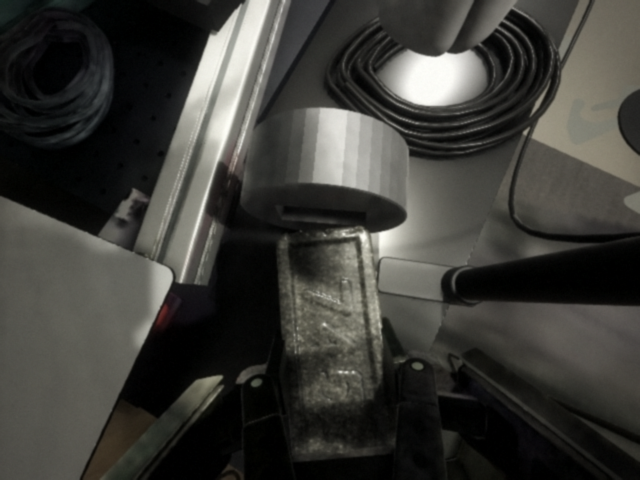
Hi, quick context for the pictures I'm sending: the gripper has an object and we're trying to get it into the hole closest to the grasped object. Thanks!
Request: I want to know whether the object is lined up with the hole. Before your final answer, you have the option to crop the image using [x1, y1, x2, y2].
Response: [130, 90, 520, 480]
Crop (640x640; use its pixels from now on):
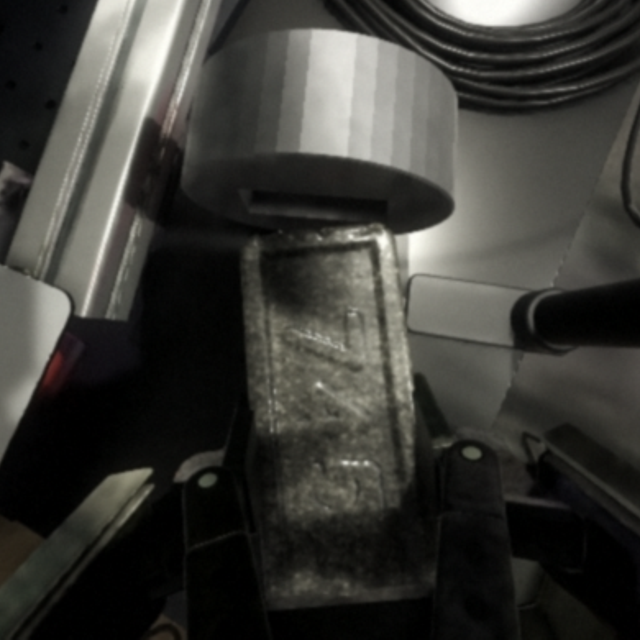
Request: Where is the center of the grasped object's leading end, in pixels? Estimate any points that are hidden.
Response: (315, 233)
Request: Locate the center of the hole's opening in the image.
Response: (316, 207)
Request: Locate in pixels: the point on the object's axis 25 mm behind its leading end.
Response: (323, 305)
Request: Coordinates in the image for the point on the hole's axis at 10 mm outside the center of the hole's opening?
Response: (313, 235)
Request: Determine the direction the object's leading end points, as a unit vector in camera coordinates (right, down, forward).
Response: [-0.10, -0.97, 0.20]
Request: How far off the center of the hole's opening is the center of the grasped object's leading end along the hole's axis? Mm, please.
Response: 9 mm
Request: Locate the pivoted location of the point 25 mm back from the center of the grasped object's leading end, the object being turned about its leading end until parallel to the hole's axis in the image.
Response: (308, 305)
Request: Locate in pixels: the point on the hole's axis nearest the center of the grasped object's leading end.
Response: (314, 232)
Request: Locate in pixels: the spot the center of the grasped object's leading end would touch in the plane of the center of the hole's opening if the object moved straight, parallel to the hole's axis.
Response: (317, 209)
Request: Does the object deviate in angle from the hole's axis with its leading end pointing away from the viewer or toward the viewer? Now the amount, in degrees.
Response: 0 degrees
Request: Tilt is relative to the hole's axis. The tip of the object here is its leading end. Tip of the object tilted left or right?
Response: Left
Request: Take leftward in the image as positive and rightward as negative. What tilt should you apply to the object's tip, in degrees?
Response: -11°
